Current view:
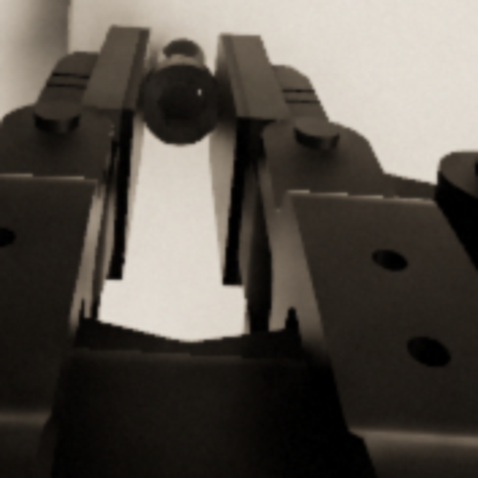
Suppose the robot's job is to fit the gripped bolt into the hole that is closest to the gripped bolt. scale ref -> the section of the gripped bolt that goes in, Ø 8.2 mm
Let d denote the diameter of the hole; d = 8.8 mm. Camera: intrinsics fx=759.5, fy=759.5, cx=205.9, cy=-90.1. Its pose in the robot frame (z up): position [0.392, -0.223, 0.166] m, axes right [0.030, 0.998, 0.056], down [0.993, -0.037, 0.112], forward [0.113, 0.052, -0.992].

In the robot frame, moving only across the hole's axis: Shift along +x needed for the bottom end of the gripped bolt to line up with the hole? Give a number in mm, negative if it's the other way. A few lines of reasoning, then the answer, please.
Move right ≈ 1.0 mm, along [-0.03, 1.00, 0.00]
Move to the far side ≈ -1.5 mm, along [1.00, 0.03, 0.00]
x: 1.0 × -0.03 + -1.5 × 1.0 = -1.5 mm
So: -1.5

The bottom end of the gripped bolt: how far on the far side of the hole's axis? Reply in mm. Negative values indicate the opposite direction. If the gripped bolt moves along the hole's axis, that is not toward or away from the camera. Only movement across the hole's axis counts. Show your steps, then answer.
Leading end at (177, 76), hole at (181, 61)
Gap along the axis ≈ 4.2 mm
Pushed straight in, it lands at (177, 69)
Its miss has a component of 7.2 px to the far side
Scale that way ≈ 4.91 px/mm
Offset = 7.2 / 4.91 = 1.5 mm
So: 1.5

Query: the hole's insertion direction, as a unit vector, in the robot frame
[0.00, 0.00, -1.00]

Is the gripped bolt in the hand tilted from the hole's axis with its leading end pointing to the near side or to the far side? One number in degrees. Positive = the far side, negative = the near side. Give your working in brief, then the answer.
Leading end at (177, 76)
20 mm back along its center line: (180, 94)
If it were straight, that would be at (179, 115)
The difference has a component of 19.8 px to the near side
At about 5.81 px/mm, that's 19.8 / 5.81 = 3.4 mm
Its tail end leans asin(3.4 / 20) = 10° that way, so its leading end points to the far side
So: 10

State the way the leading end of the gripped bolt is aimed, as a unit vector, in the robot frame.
[0.17, -0.01, -0.99]

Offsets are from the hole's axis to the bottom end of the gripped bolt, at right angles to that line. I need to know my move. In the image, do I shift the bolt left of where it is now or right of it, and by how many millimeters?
Right of it, 1.0 mm

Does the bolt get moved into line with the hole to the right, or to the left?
right

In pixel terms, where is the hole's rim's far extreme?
(183, 83)

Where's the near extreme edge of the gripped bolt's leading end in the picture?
(176, 54)

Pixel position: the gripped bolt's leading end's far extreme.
(179, 97)

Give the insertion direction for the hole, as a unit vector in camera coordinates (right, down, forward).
[-0.06, -0.11, 0.99]

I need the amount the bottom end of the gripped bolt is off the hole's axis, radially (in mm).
1.8
